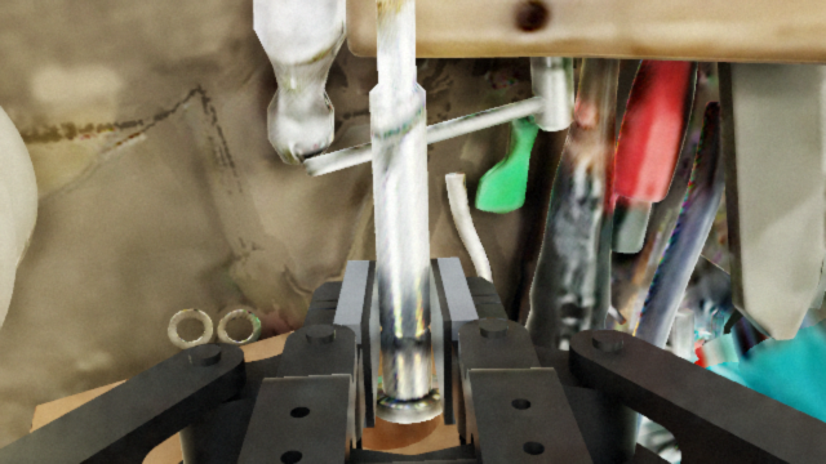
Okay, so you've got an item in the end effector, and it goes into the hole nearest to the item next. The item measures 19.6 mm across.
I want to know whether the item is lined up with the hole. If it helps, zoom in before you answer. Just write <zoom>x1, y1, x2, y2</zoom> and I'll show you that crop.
<zoom>170, 4, 630, 464</zoom>
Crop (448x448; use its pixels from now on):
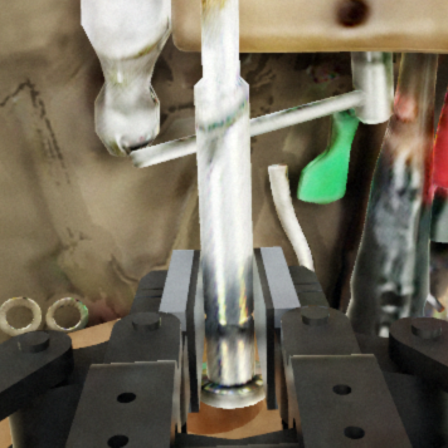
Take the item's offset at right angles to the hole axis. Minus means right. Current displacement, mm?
-4.2 mm
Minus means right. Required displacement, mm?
4.2 mm
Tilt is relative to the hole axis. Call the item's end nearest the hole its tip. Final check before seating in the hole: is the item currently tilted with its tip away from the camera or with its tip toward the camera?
It is tilted with its tip 1.7° toward the camera.
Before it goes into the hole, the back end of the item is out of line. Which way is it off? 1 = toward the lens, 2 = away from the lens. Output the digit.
2
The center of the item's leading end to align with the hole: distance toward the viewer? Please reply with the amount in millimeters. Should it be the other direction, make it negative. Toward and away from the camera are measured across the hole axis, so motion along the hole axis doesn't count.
2.6
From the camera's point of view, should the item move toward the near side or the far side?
Toward the near side.
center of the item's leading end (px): (231, 390)
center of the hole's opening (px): (216, 403)
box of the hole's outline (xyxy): [169, 377, 263, 434]
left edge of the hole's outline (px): (168, 411)
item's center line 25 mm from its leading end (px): (228, 297)
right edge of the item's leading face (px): (270, 387)
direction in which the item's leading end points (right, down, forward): [0.03, 0.96, 0.28]
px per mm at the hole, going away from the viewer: 2.3
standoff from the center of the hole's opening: 1.5 mm
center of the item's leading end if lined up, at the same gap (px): (215, 398)
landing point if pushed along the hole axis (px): (232, 395)
